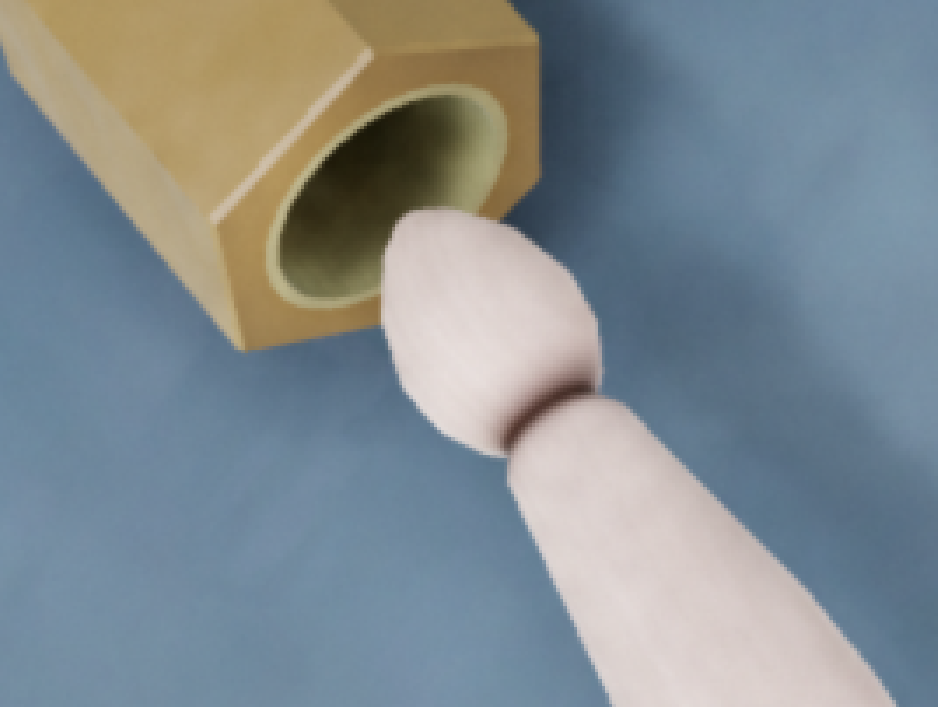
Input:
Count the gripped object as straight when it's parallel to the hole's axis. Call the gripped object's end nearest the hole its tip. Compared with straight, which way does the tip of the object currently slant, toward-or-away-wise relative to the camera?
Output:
Away from the camera
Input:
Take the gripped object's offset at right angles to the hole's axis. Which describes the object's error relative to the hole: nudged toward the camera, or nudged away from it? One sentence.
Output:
It's nudged toward the camera.
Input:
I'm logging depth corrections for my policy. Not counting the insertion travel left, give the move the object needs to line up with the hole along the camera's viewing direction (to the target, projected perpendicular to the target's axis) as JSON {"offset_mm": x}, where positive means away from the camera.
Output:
{"offset_mm": 1.6}
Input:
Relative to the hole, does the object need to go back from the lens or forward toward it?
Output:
Back from the lens, 1.6 mm.
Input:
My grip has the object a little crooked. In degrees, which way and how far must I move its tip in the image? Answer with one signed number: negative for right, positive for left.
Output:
5°
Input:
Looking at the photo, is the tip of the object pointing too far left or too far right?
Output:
It's pointing too far right.
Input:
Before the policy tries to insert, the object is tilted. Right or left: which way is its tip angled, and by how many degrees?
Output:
Right, 5 degrees
